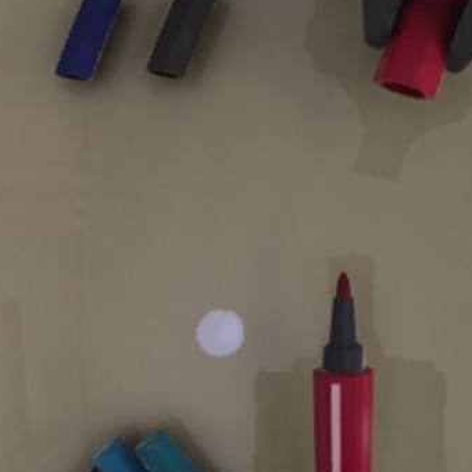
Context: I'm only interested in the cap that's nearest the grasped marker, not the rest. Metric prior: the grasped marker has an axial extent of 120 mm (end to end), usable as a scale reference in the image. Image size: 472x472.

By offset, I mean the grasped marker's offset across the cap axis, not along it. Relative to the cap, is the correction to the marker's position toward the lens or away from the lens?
Away from the lens
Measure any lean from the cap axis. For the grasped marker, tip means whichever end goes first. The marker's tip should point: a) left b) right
b
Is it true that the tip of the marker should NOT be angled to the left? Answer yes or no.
yes
